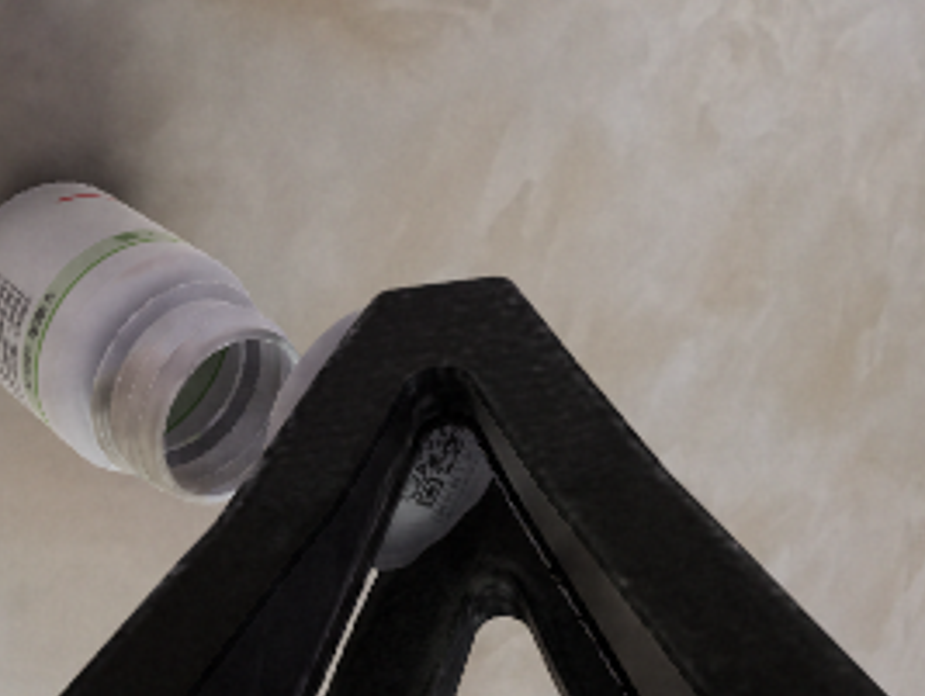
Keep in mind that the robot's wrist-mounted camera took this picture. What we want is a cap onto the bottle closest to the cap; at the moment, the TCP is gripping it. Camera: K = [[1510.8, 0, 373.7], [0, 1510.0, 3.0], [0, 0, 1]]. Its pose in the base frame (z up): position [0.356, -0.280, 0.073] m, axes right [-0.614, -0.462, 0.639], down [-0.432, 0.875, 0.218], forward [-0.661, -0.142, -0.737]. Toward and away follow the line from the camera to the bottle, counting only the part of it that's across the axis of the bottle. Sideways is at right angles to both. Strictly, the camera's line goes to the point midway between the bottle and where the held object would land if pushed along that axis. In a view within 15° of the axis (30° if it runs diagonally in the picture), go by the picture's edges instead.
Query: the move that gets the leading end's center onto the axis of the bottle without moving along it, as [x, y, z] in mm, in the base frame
[-2.1, 8.9, 0.0]
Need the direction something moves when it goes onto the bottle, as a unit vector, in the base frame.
[0.00, 0.00, -1.00]
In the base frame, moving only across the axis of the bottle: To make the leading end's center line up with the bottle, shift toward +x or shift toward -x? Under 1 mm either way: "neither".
-x
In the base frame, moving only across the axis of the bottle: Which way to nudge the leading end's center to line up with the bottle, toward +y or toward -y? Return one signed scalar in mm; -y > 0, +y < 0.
-8.9
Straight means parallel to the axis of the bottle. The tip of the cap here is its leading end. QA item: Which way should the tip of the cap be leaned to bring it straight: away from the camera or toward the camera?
The tip should be leaned 4° away from the camera.
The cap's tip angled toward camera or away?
toward
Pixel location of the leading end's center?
[356, 411]
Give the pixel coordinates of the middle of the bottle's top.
[234, 418]
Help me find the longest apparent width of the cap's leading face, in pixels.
245 px
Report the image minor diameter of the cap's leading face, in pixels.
147 px
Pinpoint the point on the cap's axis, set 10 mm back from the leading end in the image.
[419, 453]
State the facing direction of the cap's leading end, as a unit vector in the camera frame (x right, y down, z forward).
[-0.67, -0.26, 0.70]
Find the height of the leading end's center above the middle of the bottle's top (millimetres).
18.6 mm
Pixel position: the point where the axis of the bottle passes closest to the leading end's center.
[330, 490]
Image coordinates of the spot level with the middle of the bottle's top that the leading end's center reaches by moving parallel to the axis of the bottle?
[257, 345]
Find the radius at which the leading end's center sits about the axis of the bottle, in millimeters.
9.1 mm
